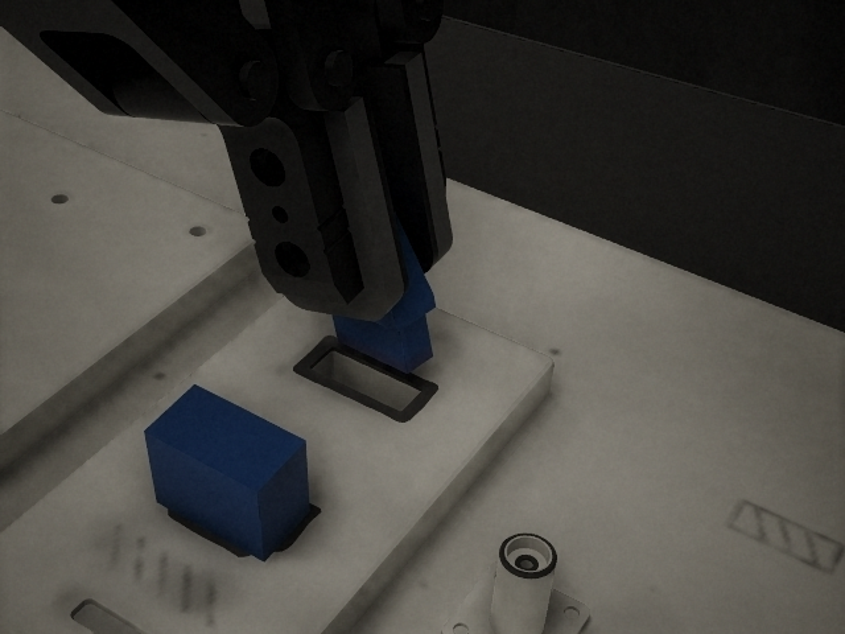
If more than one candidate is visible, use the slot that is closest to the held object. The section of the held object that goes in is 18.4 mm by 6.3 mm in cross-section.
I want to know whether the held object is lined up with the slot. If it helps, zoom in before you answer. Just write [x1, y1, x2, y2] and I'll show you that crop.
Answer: [230, 250, 480, 500]
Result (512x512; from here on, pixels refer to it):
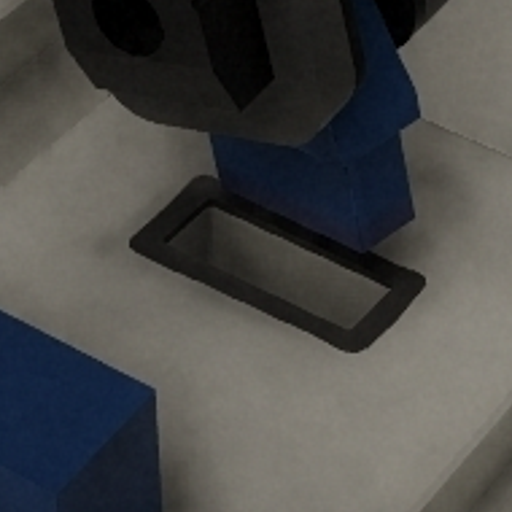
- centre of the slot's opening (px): [278, 262]
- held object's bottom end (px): [316, 201]
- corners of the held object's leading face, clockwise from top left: [220, 186], [272, 152], [416, 217], [363, 253]
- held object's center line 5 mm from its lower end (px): [306, 153]
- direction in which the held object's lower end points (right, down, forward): [0.16, 0.83, 0.53]
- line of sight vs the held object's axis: 57°
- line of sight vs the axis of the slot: 48°
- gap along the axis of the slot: 0.3 cm
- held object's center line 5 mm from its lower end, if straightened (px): [318, 156]

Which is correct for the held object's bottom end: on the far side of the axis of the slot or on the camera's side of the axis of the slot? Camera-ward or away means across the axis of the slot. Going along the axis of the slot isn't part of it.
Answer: far side

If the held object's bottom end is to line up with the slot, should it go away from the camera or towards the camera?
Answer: towards

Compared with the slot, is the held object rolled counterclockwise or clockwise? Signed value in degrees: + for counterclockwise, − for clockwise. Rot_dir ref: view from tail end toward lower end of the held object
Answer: -13

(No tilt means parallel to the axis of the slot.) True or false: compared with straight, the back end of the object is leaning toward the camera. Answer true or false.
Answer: false

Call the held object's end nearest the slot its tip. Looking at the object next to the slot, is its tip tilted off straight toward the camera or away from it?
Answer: Its tip is tilted off toward the camera.
